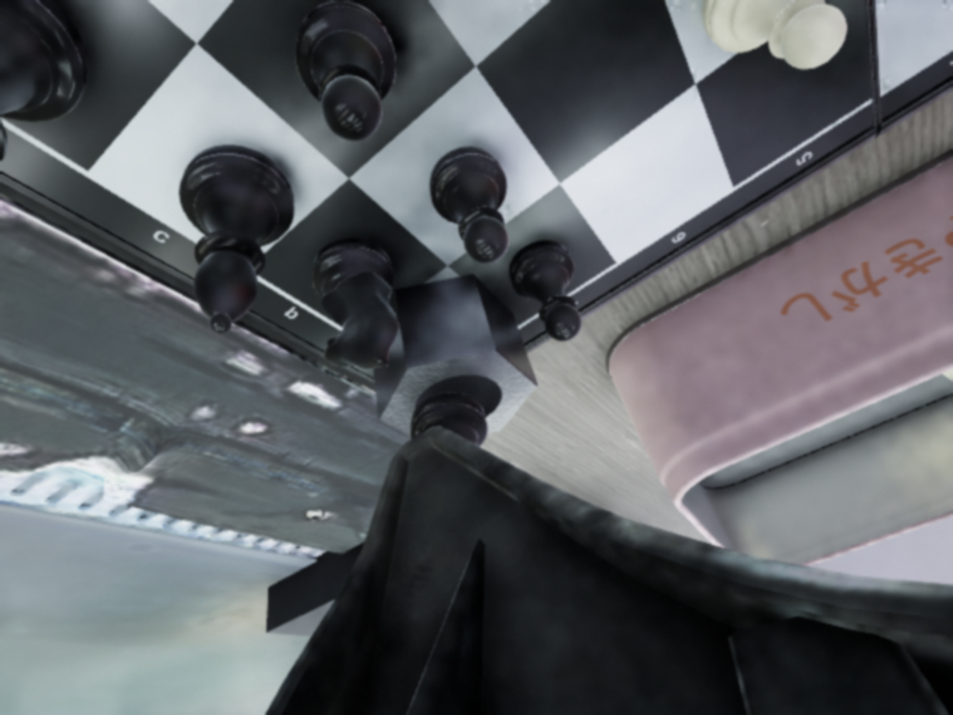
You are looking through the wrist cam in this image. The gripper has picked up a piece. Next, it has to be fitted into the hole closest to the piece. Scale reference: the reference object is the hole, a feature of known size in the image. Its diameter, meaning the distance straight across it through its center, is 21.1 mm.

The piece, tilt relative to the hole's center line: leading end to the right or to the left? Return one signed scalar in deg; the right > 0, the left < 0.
3.7

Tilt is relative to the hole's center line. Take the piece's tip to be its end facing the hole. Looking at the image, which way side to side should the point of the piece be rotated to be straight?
Left

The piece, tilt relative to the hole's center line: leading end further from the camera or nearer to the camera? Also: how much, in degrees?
Further, 10.1 deg

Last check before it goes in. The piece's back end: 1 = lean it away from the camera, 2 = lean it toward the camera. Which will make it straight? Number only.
1

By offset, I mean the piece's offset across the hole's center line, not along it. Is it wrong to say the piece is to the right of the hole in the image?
Yes
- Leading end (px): [447, 417]
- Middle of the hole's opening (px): [459, 402]
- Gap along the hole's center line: 3.5 mm
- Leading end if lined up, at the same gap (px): [461, 415]
